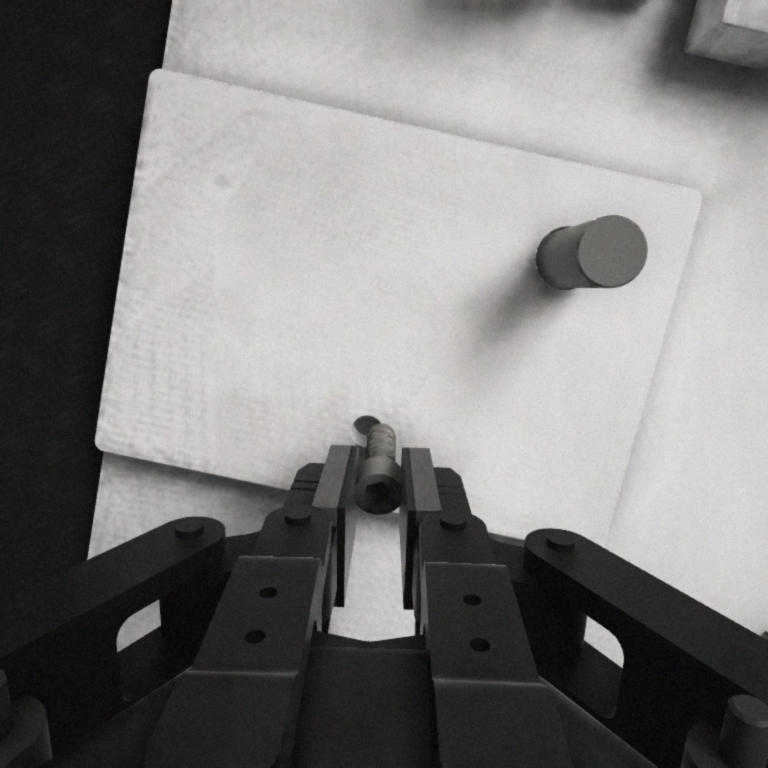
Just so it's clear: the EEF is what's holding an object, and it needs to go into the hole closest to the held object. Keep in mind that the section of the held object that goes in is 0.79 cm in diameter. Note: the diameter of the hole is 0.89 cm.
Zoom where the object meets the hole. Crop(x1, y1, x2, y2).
crop(320, 390, 450, 520)
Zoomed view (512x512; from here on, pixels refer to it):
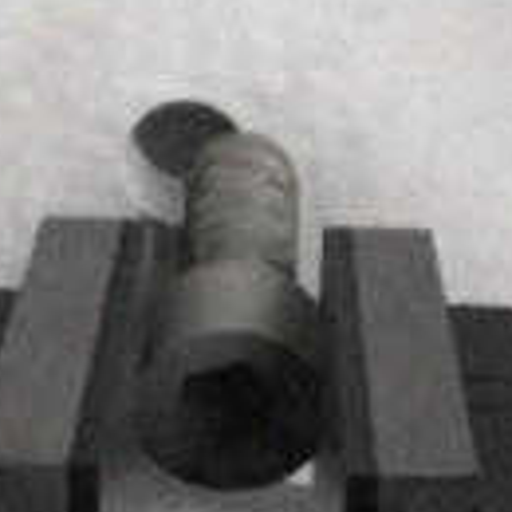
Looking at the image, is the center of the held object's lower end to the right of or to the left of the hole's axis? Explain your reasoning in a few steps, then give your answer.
Leading end at (243, 179), hole at (184, 163)
Gap along the axis ≈ 2.8 mm
Pushed straight in, it lands at (243, 170)
Its miss has a component of 59.1 px to the right
Scale that way ≈ 13.84 px/mm
Offset = 59.1 / 13.84 = 4.3 mm
Answer: right
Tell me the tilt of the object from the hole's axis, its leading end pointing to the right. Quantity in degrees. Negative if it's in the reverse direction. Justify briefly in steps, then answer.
Leading end at (243, 179)
20 mm back along its center line: (234, 340)
If it were straight, that would be at (239, 254)
The difference has a component of 5.0 px to the left
At about 15.74 px/mm, that's 5.0 / 15.74 = 0.3 mm
Its rear end leans asin(0.3 / 20) = 1° that way, so its leading end points to the right
Answer: 1
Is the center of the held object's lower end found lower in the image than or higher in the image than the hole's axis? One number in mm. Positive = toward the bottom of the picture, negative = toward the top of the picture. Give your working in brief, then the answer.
Leading end at (243, 179), hole at (184, 163)
Gap along the axis ≈ 2.8 mm
Pushed straight in, it lands at (243, 170)
Its miss has a component of 7.0 px toward the bottom of the picture
Scale that way ≈ 13.51 px/mm
Offset = 7.0 / 13.51 = 0.5 mm
Answer: 0.5
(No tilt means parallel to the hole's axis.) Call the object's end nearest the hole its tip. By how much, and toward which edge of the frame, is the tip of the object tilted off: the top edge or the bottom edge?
17° toward the top edge
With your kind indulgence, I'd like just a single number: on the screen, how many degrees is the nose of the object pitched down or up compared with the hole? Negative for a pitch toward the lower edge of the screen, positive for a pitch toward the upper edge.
+17°
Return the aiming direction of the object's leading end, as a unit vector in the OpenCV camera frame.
[0.03, -0.44, 0.90]
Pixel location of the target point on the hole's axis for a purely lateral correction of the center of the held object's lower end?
(183, 172)
